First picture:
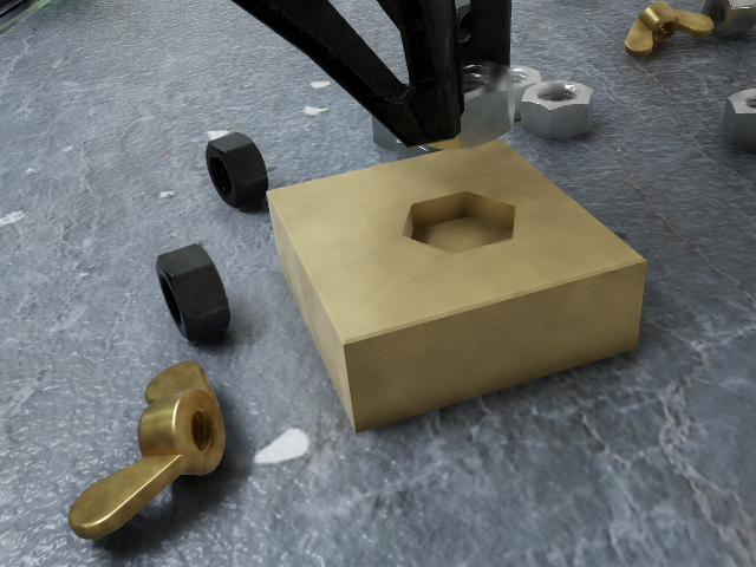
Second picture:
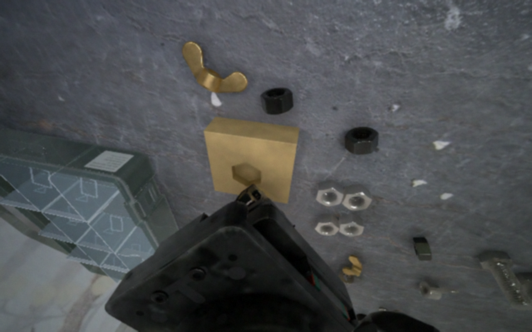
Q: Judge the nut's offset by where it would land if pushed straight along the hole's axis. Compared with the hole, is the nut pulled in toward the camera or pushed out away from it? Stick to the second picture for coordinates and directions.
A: Pushed out

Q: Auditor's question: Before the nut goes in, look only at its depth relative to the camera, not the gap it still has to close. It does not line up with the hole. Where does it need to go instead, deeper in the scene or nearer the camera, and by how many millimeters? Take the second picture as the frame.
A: Nearer the camera, 5.5 mm

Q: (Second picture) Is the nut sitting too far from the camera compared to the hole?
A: Yes

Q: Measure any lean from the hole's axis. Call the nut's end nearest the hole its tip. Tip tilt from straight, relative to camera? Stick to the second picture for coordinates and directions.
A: 8° away from the camera.

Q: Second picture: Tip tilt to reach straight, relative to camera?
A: 8° toward the camera.

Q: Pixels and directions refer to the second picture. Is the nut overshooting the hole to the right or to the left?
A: right

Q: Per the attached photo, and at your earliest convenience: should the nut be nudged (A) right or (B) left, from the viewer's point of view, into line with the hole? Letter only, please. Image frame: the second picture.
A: B
